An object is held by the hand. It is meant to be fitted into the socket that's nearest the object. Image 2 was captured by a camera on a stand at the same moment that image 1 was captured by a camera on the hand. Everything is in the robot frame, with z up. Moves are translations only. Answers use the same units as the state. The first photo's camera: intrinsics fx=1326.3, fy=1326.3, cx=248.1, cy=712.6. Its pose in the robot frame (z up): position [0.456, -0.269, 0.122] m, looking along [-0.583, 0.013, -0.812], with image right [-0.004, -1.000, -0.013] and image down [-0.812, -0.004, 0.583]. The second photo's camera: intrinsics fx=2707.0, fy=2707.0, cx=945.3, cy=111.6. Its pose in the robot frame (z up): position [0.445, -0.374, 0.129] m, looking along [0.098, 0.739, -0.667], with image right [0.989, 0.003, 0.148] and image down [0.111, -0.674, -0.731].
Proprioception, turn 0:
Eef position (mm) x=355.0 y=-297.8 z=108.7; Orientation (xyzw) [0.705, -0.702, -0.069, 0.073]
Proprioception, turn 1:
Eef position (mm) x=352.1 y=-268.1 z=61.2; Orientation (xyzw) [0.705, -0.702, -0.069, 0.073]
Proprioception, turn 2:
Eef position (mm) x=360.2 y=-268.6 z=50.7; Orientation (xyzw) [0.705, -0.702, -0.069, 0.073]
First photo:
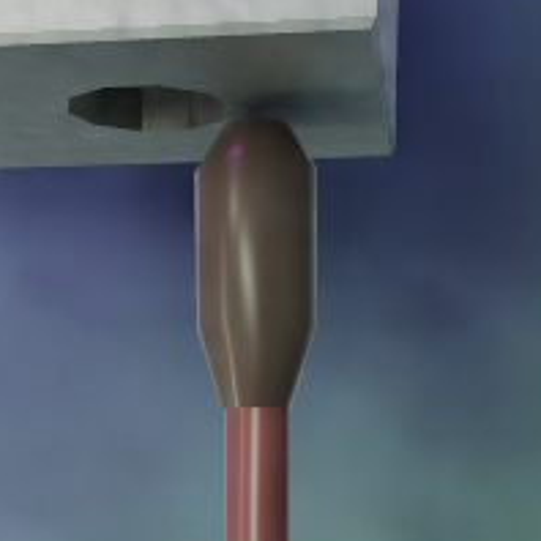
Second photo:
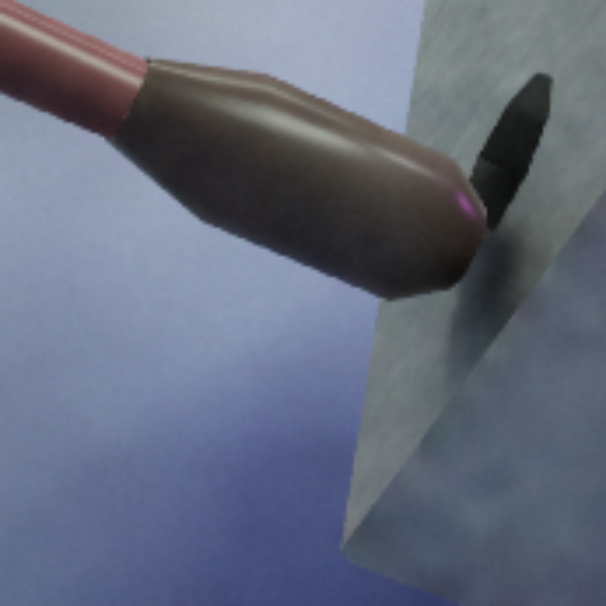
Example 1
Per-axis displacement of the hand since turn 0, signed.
x=5.2 y=29.2 z=-58.0
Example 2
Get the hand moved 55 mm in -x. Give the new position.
x=305.2 y=-268.6 z=50.7
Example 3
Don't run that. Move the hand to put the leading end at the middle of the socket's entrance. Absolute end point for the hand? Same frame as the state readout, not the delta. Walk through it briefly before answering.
Now at x=360.2 y=-268.6 z=50.7
Move by x=1.1 y=7.7 z=-0.8
x: 360.2 + 1.1 = 361.3
y: -268.6 + 7.7 = -260.9
z: 50.7 - 0.8 = 49.9
Answer: x=361.3 y=-260.9 z=49.9
